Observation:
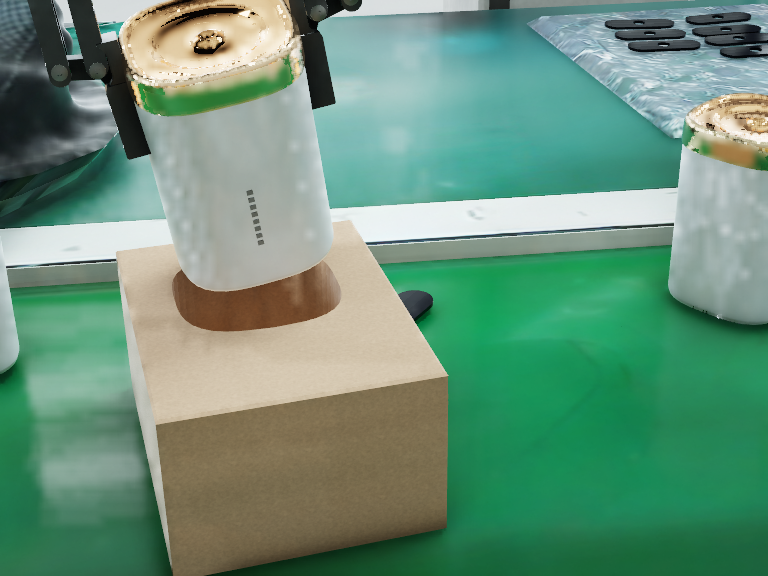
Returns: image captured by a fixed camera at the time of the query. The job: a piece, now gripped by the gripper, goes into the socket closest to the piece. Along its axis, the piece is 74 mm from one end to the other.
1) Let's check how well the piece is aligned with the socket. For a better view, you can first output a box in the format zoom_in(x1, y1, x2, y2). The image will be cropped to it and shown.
zoom_in(60, 0, 510, 450)
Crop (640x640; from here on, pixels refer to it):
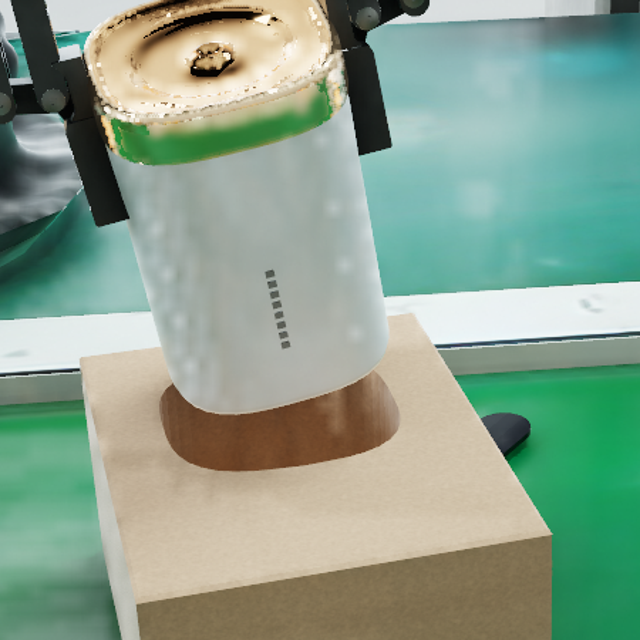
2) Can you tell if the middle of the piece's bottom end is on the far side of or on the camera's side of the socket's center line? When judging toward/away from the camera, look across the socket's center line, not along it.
far side
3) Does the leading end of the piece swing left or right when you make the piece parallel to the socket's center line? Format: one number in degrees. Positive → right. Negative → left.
-7
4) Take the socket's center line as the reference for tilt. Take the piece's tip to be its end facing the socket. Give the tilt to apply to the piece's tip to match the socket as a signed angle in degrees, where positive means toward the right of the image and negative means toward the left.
-7°
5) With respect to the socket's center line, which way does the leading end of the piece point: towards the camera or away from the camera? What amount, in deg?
12° away
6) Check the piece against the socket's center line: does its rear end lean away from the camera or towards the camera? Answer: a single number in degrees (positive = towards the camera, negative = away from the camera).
12
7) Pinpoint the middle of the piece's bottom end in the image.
(275, 339)
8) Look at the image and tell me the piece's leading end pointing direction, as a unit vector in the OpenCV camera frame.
[0.11, 0.75, 0.65]
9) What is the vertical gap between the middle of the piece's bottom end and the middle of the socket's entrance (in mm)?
15
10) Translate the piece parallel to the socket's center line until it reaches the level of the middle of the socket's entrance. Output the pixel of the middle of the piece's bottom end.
(279, 399)
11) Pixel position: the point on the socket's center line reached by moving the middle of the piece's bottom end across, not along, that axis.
(274, 349)
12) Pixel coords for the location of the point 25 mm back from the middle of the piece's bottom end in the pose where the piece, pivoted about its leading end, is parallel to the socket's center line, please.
(268, 235)
